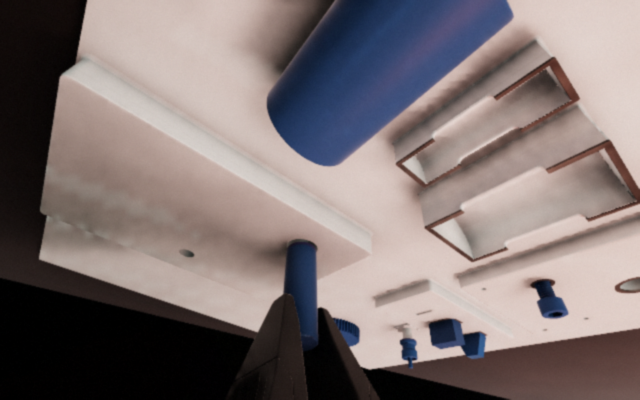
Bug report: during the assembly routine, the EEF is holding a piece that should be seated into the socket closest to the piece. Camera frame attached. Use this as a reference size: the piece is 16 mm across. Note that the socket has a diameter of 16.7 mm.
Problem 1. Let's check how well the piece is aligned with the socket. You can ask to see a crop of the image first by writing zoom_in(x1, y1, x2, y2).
zoom_in(210, 180, 370, 340)
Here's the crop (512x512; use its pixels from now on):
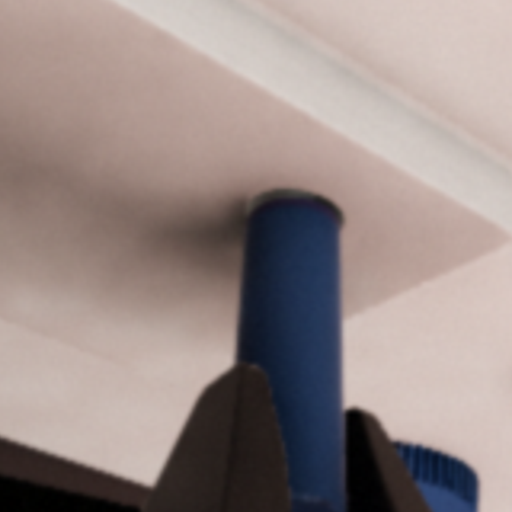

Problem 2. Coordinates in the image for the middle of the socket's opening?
(294, 217)

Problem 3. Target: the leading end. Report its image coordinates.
(292, 226)

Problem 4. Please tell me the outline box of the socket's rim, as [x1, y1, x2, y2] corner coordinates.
[246, 189, 343, 243]

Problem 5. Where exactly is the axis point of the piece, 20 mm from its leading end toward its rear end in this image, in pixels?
(289, 329)

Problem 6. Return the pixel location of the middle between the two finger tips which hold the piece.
(299, 399)

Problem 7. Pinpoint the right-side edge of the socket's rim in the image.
(343, 224)

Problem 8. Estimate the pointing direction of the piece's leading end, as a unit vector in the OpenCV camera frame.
[-0.03, -0.66, 0.75]

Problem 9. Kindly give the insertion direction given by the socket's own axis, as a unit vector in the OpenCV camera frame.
[0.09, -0.75, 0.66]

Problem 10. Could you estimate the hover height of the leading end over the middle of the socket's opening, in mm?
3.0 mm

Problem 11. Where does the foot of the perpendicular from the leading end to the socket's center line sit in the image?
(292, 232)

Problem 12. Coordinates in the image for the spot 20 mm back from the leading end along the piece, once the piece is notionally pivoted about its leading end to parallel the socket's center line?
(275, 337)

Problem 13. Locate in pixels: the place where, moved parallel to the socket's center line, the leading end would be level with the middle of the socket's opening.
(295, 211)

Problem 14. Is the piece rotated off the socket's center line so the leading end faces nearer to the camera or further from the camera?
Further

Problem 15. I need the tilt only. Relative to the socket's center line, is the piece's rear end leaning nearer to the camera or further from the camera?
Nearer

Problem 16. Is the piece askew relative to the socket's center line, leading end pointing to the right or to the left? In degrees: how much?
Left, 6°

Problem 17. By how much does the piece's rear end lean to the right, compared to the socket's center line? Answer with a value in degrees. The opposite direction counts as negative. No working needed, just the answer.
+6

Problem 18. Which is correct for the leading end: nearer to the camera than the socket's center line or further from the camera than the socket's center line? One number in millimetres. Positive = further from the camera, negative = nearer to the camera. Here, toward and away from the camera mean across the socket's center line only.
-1.9

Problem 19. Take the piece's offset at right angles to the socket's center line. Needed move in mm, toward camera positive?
-1.9 mm

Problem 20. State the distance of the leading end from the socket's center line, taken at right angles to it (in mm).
1.9 mm
